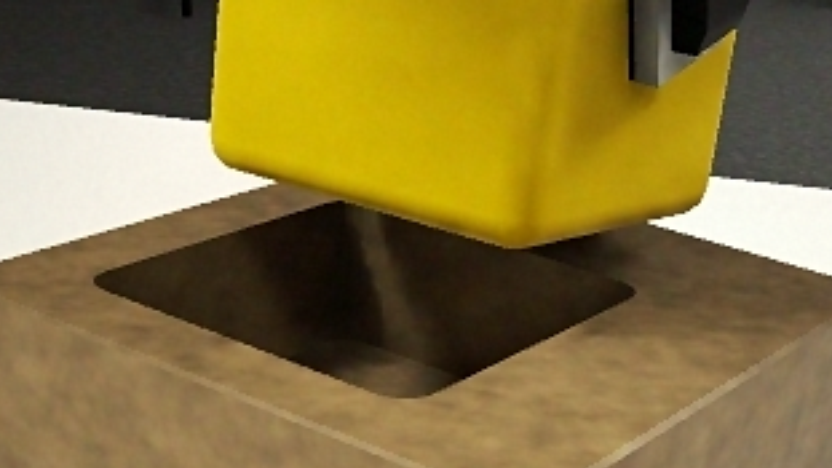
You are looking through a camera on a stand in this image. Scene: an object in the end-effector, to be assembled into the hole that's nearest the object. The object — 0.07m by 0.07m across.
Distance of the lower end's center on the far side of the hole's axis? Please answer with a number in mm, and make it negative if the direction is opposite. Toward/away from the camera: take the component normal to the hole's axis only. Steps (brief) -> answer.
Lower end at (463, 193), hole at (373, 285)
Gap along the axis ≈ 10.2 mm
Pushed straight in, it lands at (459, 245)
Its miss has a component of 45.2 px further from the camera
Scale that way ≈ 1.88 px/mm
Offset = 45.2 / 1.88 = 24.0 mm
Final answer: 24.0

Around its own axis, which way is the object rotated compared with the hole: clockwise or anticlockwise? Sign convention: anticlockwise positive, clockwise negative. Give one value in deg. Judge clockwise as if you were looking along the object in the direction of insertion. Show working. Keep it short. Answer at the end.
Across its lower end, its midline runs from (327, 156) to (614, 234)
Matched to the hole, that would run from (328, 155) to (612, 235)
So it's rolled about 1° anticlockwise
Final answer: 1

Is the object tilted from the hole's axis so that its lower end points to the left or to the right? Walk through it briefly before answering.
Lower end at (463, 193)
30 mm back along its center line: (484, 28)
If it were straight, that would be at (475, 30)
The difference has a component of 9.7 px to the right
At about 5.61 px/mm, that's 9.7 / 5.61 = 1.7 mm
Its rear end leans asin(1.7 / 30) = 3° that way, so its lower end points to the left
Final answer: Left

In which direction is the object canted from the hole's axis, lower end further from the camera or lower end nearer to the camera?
Nearer
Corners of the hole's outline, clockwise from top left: (77, 280), (348, 196), (649, 289), (408, 406)
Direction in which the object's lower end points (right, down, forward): [-0.14, 0.92, 0.36]
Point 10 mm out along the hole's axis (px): (376, 230)
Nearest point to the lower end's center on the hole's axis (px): (376, 229)
